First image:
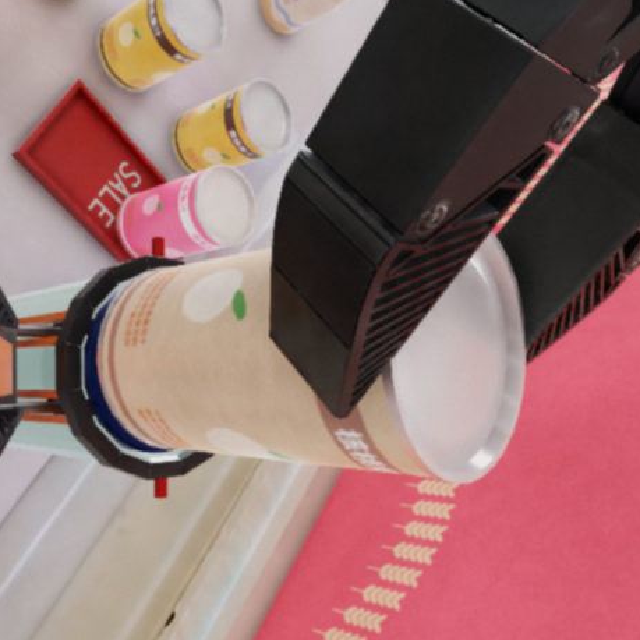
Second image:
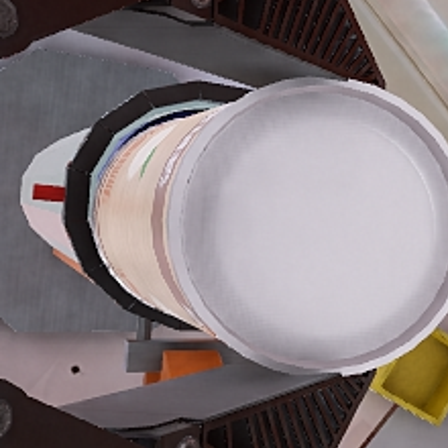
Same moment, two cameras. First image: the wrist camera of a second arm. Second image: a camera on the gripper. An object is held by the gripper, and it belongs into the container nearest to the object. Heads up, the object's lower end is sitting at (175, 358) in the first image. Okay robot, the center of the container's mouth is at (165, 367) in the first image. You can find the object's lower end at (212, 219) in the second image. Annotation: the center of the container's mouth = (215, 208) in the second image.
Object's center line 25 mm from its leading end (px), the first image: (225, 356)
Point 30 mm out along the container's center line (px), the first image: (222, 365)
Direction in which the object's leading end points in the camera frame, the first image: [-0.70, 0.01, 0.72]
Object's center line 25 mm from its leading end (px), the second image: (234, 220)
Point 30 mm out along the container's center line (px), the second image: (240, 210)
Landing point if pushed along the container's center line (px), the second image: (204, 217)
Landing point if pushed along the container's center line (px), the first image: (157, 359)
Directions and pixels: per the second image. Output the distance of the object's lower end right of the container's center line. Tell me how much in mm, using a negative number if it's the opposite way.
-3.2
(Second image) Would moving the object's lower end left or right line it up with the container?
Right
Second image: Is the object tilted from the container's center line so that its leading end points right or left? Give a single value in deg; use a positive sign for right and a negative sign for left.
-0.5
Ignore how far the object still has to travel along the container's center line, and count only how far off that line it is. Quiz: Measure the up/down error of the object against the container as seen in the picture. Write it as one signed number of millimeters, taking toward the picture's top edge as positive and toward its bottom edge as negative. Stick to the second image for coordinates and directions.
-3.0 mm
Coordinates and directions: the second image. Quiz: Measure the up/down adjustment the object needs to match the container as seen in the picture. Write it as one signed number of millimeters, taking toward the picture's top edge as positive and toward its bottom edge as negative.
+3.0 mm
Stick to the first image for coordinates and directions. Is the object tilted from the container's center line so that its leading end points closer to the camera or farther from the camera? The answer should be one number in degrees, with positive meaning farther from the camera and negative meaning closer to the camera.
-0.9
